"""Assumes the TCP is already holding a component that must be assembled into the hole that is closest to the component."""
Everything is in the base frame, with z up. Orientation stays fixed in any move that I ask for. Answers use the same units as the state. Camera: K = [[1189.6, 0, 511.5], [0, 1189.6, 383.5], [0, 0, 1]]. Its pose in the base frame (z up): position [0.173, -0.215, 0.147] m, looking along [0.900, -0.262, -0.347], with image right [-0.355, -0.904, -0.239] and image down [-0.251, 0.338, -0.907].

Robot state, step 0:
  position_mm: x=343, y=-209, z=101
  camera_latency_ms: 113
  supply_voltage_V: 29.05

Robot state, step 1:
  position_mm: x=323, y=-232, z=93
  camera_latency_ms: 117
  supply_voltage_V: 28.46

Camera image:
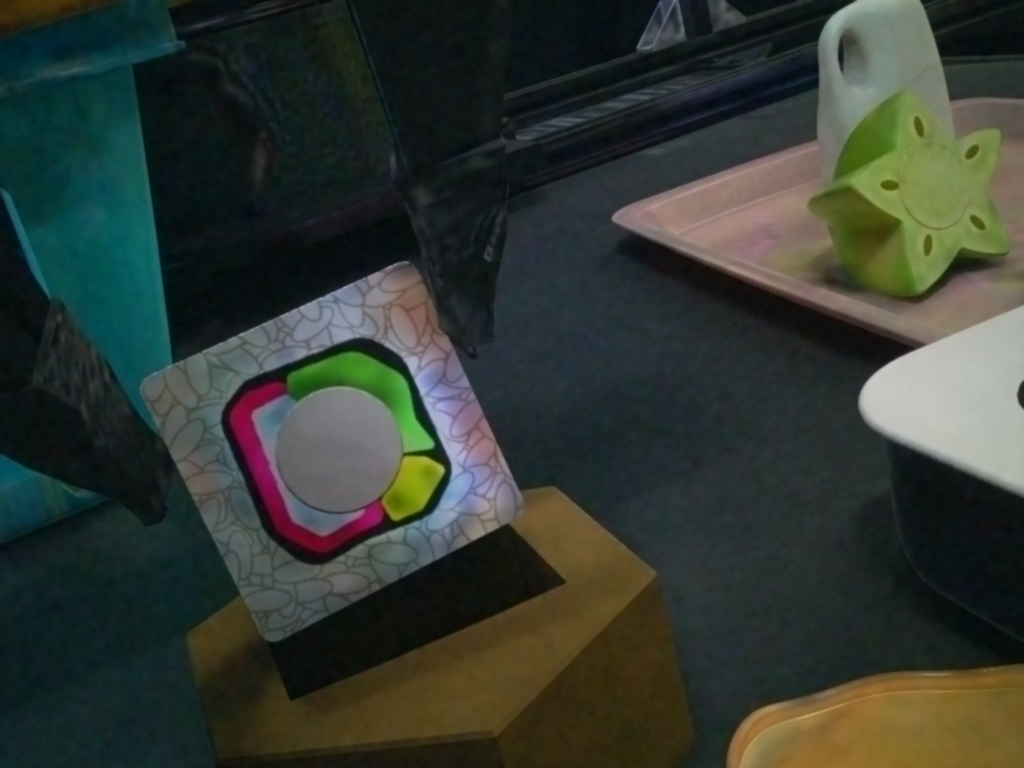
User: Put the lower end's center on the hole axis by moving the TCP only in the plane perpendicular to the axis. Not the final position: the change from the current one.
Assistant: x=0, y=-1, z=0
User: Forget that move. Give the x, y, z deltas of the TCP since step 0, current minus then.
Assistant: x=-20, y=-23, z=-8
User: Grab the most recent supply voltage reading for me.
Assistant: 28.46 V
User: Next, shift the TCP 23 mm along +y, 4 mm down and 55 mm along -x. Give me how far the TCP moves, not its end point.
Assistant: x=-55, y=23, z=-4
